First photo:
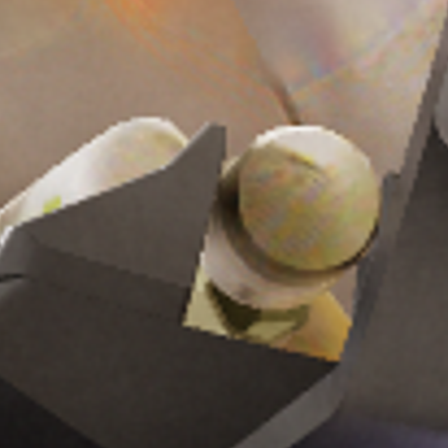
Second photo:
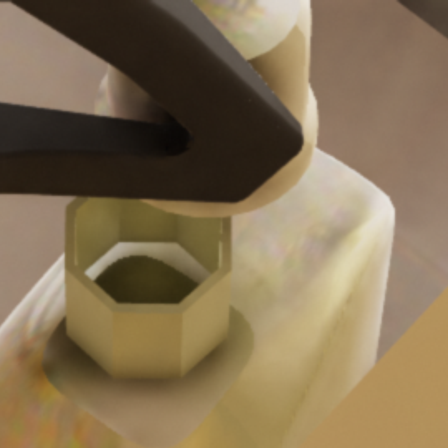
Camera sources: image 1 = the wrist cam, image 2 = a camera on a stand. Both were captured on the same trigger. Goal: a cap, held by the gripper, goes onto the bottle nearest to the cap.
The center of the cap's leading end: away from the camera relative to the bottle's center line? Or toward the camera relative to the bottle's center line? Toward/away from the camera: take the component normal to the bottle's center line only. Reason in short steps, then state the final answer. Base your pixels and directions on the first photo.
The first photo: leading end at [272, 230], bottle at [262, 286]
The second photo: leading end at [205, 131], bottle at [148, 238]
Let g be the gap along the axis, d the offset away from the first photo's camera, and s the offset downward in the first photo
s ≈ -10.4 mm
In the first photo it looks 3.2 mm out along the axis: 0.41 g + 0.91 d + 0.06 s = 3.2
In the second photo it looks 14.5 mm out along the axis: 0.45 g - 0.78 d - 0.44 s = 14.5
Solving: g = 16.5 mm, d = -3.2 mm
So: toward
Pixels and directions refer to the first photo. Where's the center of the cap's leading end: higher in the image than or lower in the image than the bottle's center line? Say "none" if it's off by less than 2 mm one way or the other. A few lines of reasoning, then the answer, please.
Leading end at [272, 230], bottle at [262, 286]
Gap along the axis ≈ 16.5 mm
Pushed straight on, it lands at [237, 239]
Its miss has a component of 51.1 px up in the image
Scale that way ≈ 4.94 px/mm
Offset = 51.1 / 4.94 = 10.3 mm
So: higher
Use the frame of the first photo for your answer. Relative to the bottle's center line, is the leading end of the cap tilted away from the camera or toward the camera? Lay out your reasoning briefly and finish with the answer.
Leading end at [272, 230]
20 mm back along its center line: [299, 207]
If it were straight, that would be at [322, 217]
The difference has a component of 19.5 px toward the camera
At about 5.38 px/mm, that's 19.5 / 5.38 = 3.6 mm
Its tail end leans asin(3.6 / 20) = 10° that way, so its leading end points away from the camera
So: away
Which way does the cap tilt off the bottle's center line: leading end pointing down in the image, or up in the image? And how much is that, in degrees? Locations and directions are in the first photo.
down, 7°
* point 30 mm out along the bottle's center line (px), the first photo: [333, 276]
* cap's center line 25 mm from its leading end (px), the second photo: [211, 5]
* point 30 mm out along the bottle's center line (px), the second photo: [150, 134]
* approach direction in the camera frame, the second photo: [-0.10, 0.41, 0.91]
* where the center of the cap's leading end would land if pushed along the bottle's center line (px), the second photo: [203, 188]
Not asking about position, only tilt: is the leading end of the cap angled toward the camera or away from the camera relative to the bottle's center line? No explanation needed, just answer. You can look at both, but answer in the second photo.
toward
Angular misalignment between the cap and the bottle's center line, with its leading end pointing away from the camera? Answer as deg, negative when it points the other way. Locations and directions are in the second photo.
-12
